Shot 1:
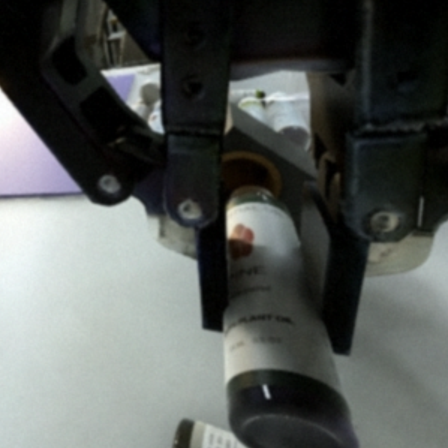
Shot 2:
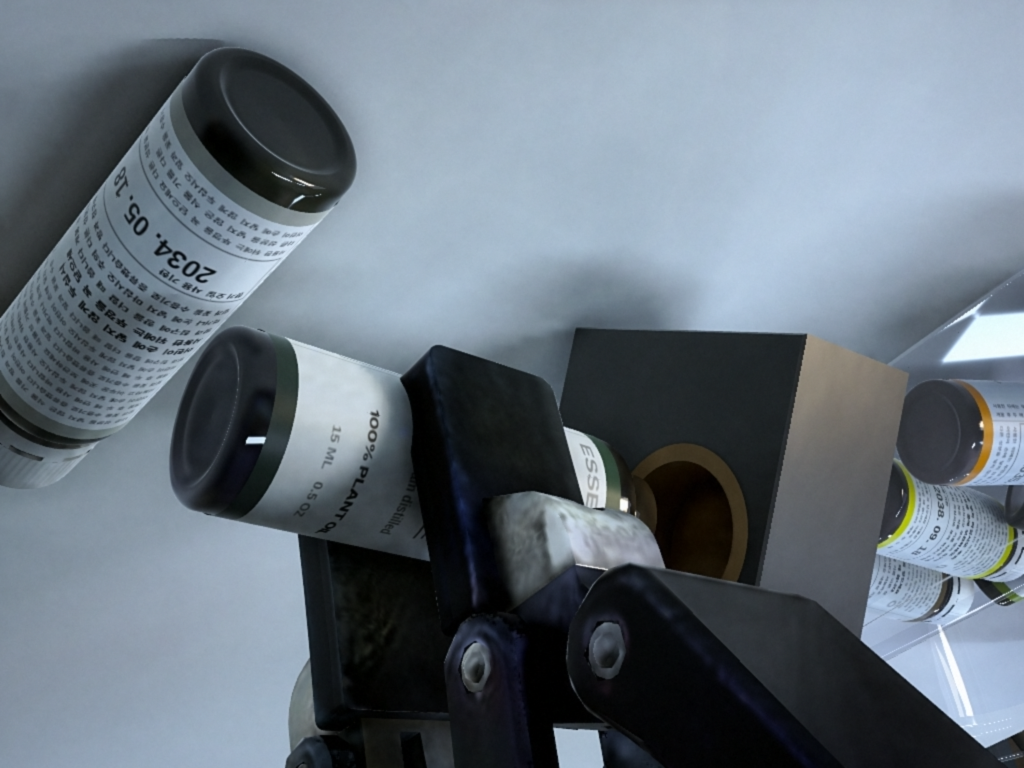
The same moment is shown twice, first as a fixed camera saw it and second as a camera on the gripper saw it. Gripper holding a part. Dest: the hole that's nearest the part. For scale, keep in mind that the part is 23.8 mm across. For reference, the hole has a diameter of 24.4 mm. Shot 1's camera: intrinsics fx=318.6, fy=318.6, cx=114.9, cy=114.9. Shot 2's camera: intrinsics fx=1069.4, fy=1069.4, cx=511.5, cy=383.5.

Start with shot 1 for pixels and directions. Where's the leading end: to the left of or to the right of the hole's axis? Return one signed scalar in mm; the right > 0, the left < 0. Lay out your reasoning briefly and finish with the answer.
Leading end at [251, 202], hole at [240, 184]
Gap along the axis ≈ 7.6 mm
Pushed straight in, it lands at [249, 190]
Its miss has a component of 7.5 px to the right
Scale that way ≈ 2.63 px/mm
Offset = 7.5 / 2.63 = 2.9 mm
Answer: 2.9
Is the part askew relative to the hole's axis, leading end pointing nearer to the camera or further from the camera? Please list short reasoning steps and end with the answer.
If it were straight, the part would be seen about 37° from end-on
It's seen about 40° from end-on
Its back end leans 40 - 37 = 3° further from the camera, so its leading end points nearer to the camera
Answer: nearer
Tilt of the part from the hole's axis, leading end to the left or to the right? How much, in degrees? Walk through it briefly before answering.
Leading end at [251, 202]
50 mm back along its center line: [273, 336]
If it were straight, that would be at [275, 328]
The difference has a component of 3.0 px to the left
At about 4.44 px/mm, that's 3.0 / 4.44 = 0.7 mm
Its back end leans asin(0.7 / 50) = 1° that way, so its leading end points to the right
Answer: right, 1°
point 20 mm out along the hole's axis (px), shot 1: [245, 216]
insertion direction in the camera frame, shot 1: [0.26, -0.38, 0.89]
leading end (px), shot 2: [620, 523]
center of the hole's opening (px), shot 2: [673, 536]
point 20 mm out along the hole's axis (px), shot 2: [580, 518]
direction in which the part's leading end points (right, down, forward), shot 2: [0.78, 0.27, 0.56]
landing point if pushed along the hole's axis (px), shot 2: [654, 529]
